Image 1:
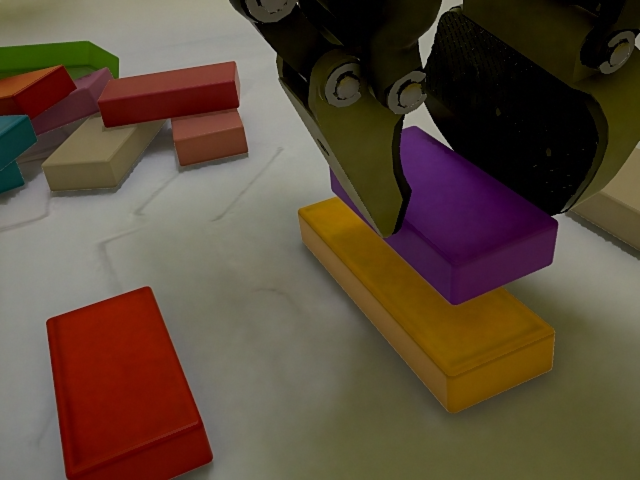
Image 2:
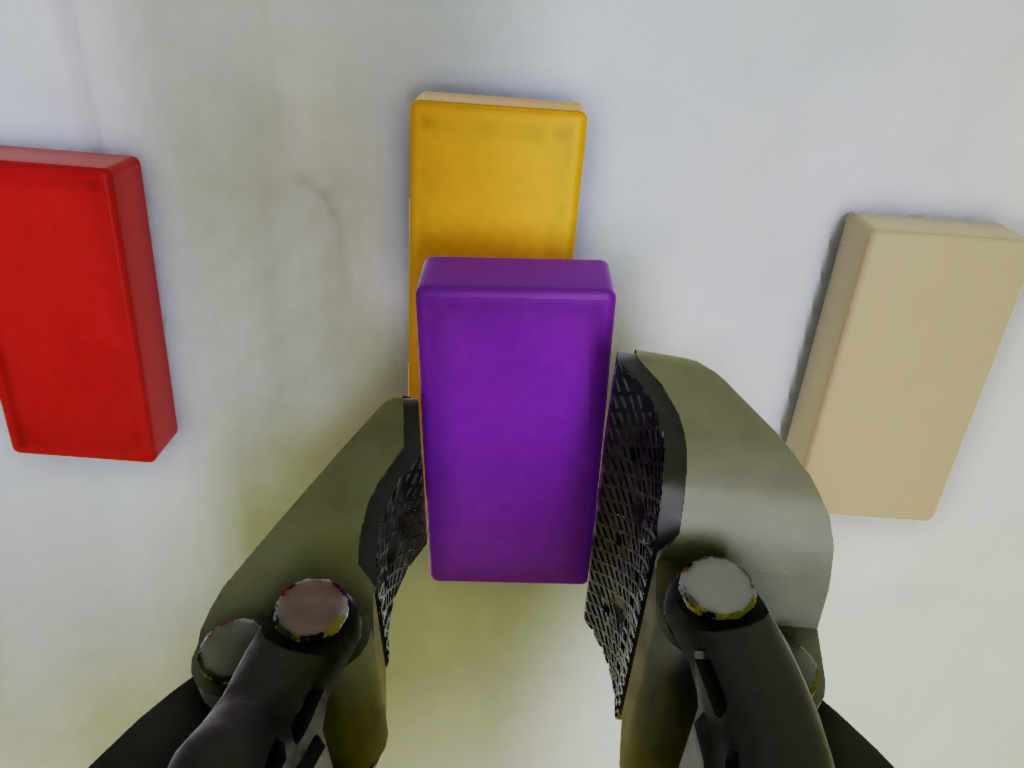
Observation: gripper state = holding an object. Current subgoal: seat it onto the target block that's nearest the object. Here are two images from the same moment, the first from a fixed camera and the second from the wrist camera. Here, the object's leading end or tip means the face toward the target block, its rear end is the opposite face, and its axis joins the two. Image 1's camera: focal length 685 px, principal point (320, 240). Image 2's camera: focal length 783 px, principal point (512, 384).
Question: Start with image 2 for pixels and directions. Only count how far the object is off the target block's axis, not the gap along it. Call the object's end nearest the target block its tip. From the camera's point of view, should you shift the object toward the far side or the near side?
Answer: The near side
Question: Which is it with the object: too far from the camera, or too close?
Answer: Too far from the camera, 5 mm.
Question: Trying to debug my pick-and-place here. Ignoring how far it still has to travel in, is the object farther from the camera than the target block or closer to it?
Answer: Farther
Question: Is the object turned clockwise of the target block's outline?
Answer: No.
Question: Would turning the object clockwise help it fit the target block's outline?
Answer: Yes.
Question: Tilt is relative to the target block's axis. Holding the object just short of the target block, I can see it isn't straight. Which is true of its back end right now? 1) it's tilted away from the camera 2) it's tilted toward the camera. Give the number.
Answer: 1
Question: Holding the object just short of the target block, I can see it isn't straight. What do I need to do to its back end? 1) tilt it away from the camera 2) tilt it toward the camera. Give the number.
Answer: 2
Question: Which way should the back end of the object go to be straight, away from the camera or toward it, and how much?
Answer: Toward the camera, 5 degrees.
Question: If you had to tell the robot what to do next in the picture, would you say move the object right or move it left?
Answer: I'd say move it left.
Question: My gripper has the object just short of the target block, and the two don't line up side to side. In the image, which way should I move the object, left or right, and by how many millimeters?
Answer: Left, 6 mm
